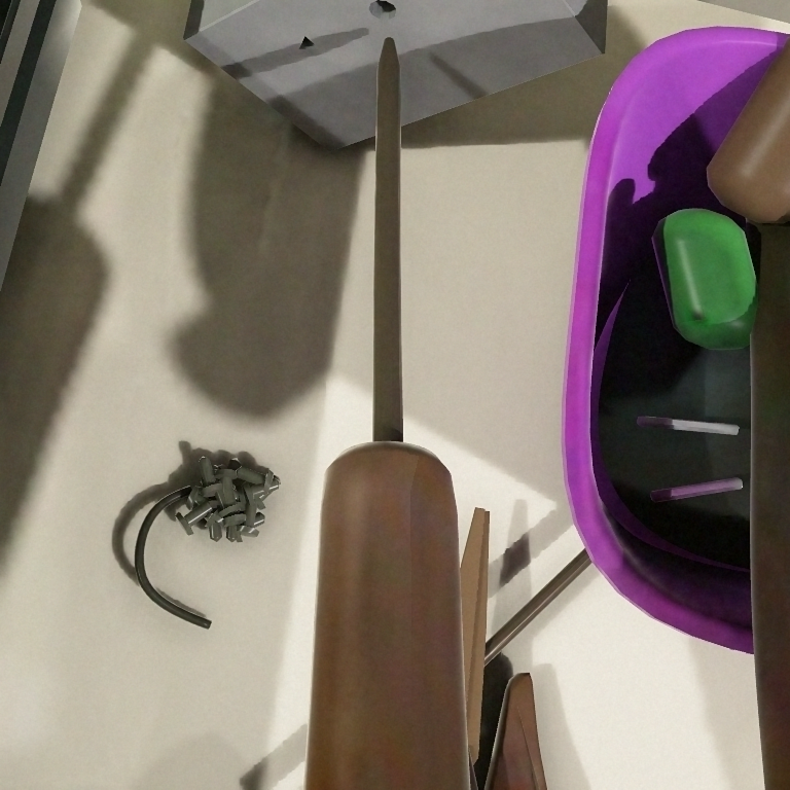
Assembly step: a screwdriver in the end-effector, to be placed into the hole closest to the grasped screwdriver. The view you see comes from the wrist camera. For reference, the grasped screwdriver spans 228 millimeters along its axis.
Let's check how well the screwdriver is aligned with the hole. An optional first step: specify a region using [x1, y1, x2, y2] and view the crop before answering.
[300, 0, 460, 160]
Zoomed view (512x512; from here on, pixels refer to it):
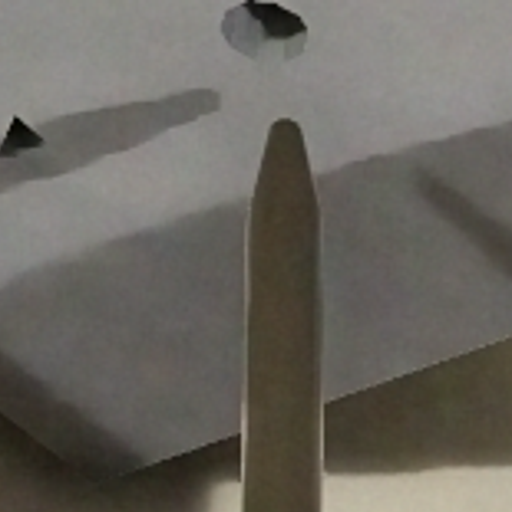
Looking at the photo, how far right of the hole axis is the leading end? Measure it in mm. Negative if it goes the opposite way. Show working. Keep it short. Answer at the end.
Leading end at [285, 131], hole at [265, 32]
Gap along the axis ≈ 6.0 mm
Pushed straight in, it lands at [294, 63]
Its miss has a component of 33.9 px right
Scale that way ≈ 13.84 px/mm
Offset = 33.9 / 13.84 = 2.4 mm
Answer: +2.4
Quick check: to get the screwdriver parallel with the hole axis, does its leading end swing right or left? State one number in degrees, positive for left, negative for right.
-5
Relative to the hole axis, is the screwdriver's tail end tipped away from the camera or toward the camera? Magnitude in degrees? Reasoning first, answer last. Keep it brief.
If it were straight, the screwdriver would be seen about 51° from end-on
It's seen about 40° from end-on
Its tail end leans 51 - 40 = 11° toward the camera, so its leading end points away from the camera
Answer: toward, 11°
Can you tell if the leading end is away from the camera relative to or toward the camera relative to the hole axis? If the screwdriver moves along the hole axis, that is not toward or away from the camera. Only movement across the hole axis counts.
away
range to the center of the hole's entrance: 22.6 cm
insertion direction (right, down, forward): [0.11, -0.95, 0.30]
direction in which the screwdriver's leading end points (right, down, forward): [0.00, -0.88, 0.48]
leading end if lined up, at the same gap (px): [255, 101]
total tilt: 13°
